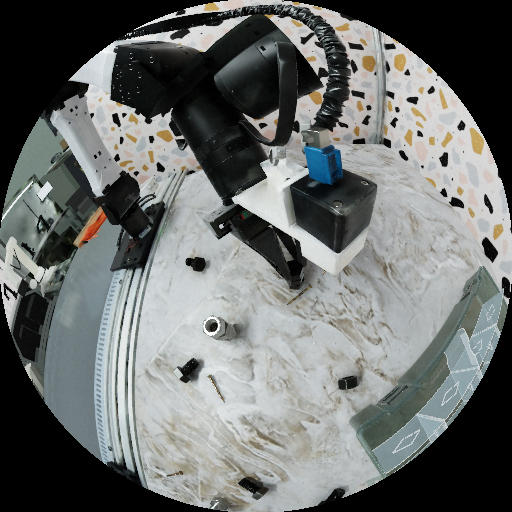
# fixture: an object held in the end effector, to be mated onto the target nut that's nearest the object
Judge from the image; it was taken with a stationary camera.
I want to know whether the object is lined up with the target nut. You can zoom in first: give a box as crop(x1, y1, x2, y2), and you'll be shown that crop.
crop(250, 220, 350, 320)
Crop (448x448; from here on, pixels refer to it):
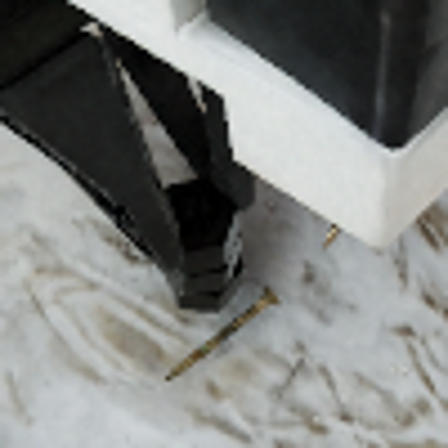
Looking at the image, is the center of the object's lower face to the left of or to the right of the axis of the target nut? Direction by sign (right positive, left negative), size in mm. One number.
-0.4
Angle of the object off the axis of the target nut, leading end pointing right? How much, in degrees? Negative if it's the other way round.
2
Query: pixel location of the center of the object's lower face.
(195,237)
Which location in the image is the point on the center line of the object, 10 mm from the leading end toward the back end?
(192,218)
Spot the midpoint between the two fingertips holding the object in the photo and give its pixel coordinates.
(197,227)
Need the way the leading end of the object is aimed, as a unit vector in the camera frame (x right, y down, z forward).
[0.25, 0.58, 0.78]
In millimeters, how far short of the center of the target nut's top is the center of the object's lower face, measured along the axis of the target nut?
2.5 mm
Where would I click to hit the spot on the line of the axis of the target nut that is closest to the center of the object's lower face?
(197,235)
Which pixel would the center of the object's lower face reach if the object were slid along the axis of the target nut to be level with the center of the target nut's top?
(195,242)
